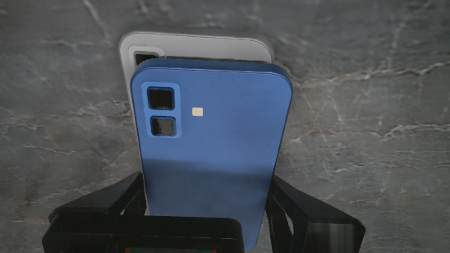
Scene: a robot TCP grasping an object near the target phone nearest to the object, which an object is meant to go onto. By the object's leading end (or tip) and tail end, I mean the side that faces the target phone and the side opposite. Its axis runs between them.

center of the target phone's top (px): [196, 149]
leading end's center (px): [207, 173]
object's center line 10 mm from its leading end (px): [206, 187]
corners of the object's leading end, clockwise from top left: [129, 56], [296, 63], [254, 244], [155, 238]
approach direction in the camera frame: [0.12, -0.74, 0.67]
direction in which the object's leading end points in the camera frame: [0.05, -0.70, 0.71]
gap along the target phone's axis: 12.0 mm
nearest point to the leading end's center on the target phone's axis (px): [193, 165]
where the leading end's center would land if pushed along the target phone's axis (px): [209, 158]
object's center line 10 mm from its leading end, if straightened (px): [205, 187]

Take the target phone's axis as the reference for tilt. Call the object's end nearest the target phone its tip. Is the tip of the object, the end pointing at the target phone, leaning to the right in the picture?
No

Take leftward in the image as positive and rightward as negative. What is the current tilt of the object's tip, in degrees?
3°

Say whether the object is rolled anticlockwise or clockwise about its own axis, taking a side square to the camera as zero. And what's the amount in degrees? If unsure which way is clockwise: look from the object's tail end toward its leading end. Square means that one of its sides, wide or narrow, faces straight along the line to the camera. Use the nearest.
1 degree anticlockwise

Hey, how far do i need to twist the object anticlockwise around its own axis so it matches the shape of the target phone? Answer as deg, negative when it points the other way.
1

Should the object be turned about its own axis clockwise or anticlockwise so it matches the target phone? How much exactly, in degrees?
1 degree anticlockwise

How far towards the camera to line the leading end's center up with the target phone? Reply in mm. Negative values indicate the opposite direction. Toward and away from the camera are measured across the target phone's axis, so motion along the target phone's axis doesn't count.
5.7

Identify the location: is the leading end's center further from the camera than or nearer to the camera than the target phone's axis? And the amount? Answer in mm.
5.7 mm further

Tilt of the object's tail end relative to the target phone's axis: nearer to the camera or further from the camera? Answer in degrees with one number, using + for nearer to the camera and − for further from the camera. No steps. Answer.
4

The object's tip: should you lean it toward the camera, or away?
toward
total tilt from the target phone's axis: 5 degrees
